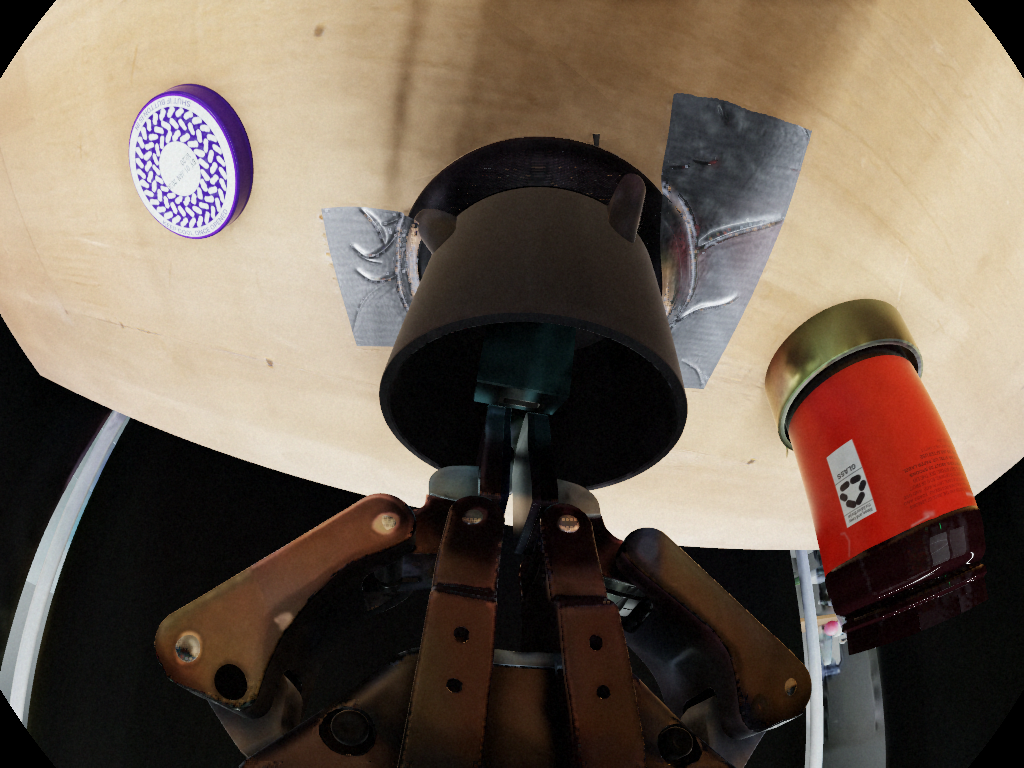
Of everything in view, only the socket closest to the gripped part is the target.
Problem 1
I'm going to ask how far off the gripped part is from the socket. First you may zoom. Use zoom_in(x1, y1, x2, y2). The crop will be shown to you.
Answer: zoom_in(450, 360, 550, 460)
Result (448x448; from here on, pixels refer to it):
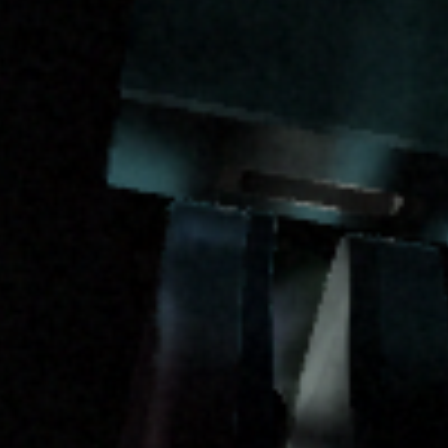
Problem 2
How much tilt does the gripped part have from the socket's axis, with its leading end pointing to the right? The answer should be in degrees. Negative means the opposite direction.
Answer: -1
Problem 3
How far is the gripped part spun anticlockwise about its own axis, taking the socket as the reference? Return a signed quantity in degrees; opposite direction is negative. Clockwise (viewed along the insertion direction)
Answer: +11
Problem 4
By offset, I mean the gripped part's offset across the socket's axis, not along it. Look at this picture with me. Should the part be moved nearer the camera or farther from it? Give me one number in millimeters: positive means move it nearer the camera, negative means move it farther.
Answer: +8.7 mm
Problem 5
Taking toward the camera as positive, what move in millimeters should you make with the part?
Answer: 8.7 mm
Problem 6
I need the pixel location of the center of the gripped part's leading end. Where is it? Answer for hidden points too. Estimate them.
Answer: (283, 240)
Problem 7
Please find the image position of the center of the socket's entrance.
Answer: (319, 194)
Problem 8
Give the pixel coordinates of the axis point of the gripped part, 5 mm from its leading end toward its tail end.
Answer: (274, 305)
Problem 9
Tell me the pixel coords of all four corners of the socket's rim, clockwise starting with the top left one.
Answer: (244, 169), (406, 197), (390, 217), (235, 190)
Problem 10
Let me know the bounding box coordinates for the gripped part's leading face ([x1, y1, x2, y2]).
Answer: [234, 229, 332, 250]
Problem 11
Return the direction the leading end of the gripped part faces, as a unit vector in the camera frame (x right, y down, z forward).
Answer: [0.13, -0.94, 0.32]
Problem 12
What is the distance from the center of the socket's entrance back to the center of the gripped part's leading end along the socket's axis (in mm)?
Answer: 1.4 mm
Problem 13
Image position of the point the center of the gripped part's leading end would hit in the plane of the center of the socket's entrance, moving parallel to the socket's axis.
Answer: (286, 221)
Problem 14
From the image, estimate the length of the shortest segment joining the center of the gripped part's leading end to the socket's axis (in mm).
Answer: 8.9 mm
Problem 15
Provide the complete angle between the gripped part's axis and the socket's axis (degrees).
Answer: 1°
